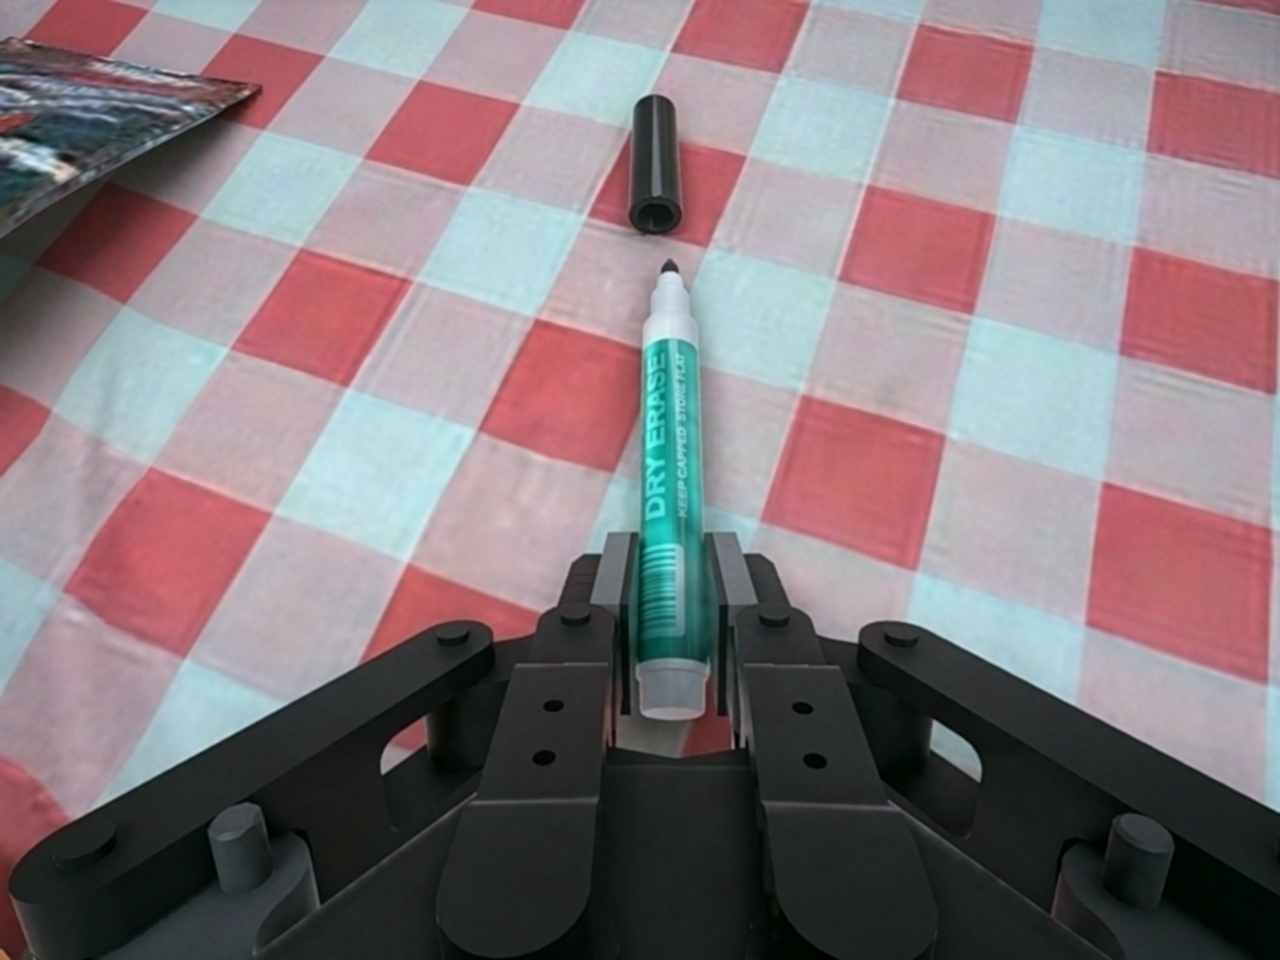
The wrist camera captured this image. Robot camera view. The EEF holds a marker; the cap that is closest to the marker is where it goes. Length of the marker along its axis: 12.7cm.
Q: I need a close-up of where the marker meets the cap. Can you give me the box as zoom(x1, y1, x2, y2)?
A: zoom(560, 130, 790, 360)
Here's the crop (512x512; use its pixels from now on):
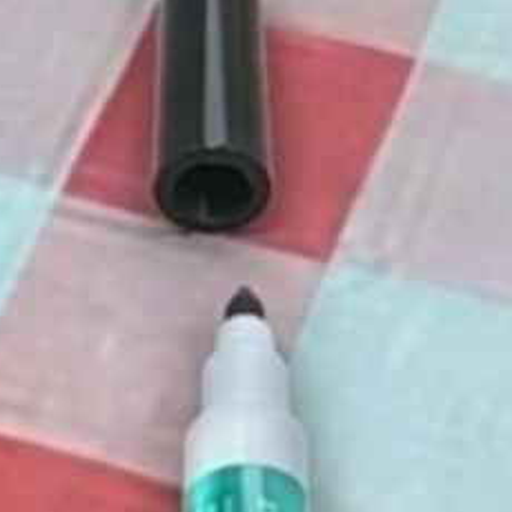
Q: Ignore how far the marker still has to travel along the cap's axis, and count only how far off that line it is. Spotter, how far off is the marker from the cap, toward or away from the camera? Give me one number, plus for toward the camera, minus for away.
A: +2.3 mm
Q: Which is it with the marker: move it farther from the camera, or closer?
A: Move it farther from the camera, 2.3 mm.
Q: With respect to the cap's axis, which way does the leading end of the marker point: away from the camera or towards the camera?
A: Away
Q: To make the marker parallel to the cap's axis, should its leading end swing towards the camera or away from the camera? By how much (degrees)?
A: Towards, 7°
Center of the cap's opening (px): (212, 192)
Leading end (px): (244, 289)
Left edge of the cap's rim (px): (171, 194)
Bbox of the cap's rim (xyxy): [172, 162, 252, 221]
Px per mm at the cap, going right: 7.4
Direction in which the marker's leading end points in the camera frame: [0.02, -0.86, 0.50]
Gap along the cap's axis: 18.4 mm
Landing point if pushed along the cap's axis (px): (242, 179)
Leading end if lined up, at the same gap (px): (213, 301)
